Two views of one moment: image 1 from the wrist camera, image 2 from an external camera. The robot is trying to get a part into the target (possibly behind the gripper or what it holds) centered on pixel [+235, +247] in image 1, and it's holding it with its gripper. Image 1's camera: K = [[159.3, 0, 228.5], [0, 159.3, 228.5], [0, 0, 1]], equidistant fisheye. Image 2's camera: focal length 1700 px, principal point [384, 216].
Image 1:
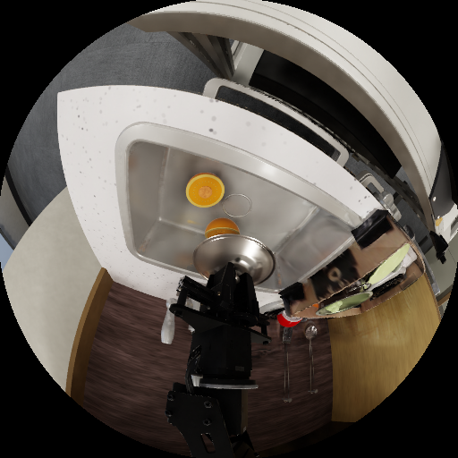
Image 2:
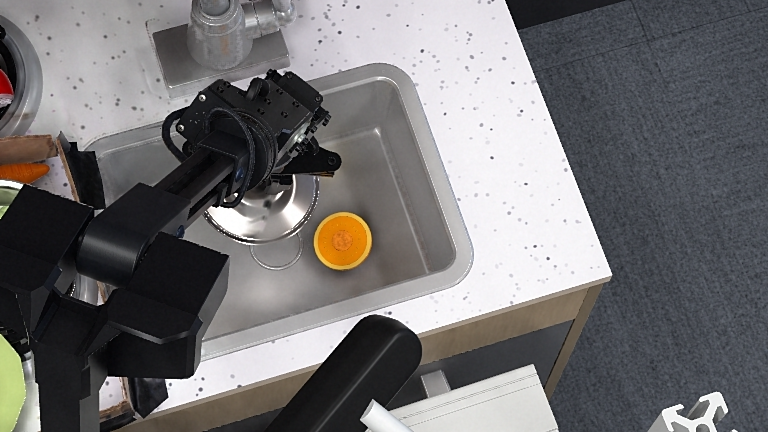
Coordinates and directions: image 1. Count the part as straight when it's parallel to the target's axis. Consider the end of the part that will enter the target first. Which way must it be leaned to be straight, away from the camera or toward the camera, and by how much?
Toward the camera, 8°

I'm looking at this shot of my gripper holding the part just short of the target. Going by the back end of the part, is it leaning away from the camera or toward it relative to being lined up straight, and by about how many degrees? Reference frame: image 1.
Toward the camera, 8°

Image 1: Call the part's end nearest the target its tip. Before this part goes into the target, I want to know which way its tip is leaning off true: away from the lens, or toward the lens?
Away from the lens

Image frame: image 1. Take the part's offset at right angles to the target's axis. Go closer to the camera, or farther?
Closer.

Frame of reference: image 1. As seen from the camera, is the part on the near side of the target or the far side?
far

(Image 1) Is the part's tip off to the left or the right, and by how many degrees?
The right, 3°

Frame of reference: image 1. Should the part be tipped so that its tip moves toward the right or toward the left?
Its tip should move toward the left.

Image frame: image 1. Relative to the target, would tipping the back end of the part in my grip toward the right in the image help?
Yes
